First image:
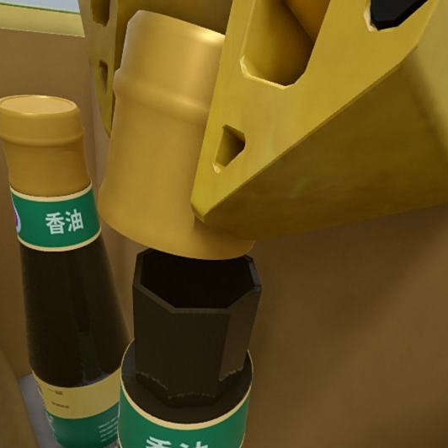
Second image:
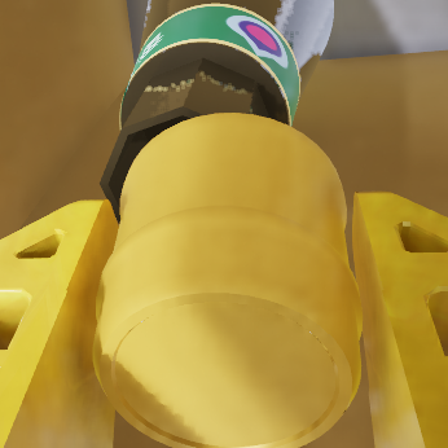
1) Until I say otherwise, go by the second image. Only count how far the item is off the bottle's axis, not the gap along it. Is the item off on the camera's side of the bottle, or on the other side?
the camera's side

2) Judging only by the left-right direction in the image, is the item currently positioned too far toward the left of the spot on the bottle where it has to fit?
No

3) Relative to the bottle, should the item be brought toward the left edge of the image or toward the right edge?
It should be brought toward the left edge.

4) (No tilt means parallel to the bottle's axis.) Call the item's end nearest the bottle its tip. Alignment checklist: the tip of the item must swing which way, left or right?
right

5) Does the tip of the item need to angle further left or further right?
Further right

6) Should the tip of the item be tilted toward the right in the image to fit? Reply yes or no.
yes

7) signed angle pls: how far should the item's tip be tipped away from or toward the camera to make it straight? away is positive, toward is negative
+12°

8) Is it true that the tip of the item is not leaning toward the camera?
No

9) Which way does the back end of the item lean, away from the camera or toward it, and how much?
Away from the camera, 12 degrees.
